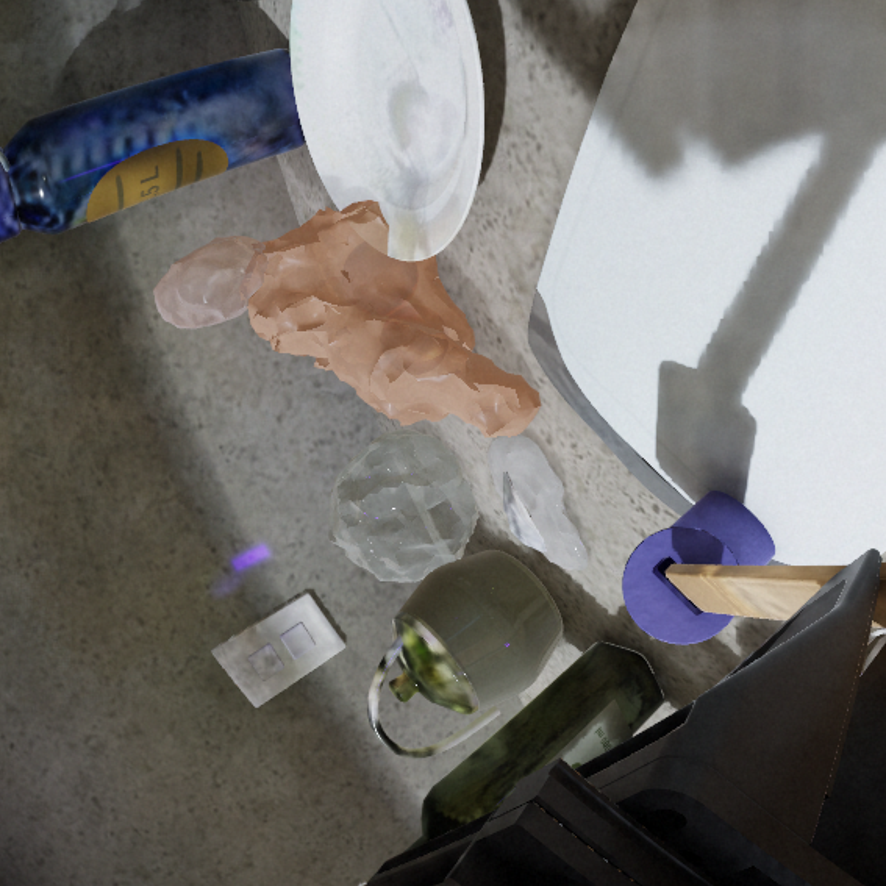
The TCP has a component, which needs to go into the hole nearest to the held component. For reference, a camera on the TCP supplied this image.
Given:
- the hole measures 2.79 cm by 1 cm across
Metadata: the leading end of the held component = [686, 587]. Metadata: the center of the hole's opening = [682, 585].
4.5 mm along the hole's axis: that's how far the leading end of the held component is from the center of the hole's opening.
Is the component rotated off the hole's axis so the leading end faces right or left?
Left
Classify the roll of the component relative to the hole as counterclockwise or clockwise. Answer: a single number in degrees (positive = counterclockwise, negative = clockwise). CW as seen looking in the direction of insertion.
+1.0
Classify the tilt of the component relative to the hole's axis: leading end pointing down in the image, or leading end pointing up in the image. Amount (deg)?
1.1° down
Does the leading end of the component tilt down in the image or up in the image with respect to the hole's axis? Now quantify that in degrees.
1.1° down
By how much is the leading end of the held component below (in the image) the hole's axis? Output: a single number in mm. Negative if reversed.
+0.6
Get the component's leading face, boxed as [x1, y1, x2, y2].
[663, 564, 709, 610]
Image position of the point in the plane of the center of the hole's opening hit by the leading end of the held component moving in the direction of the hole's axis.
[686, 587]
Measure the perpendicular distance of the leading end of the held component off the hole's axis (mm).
2.0
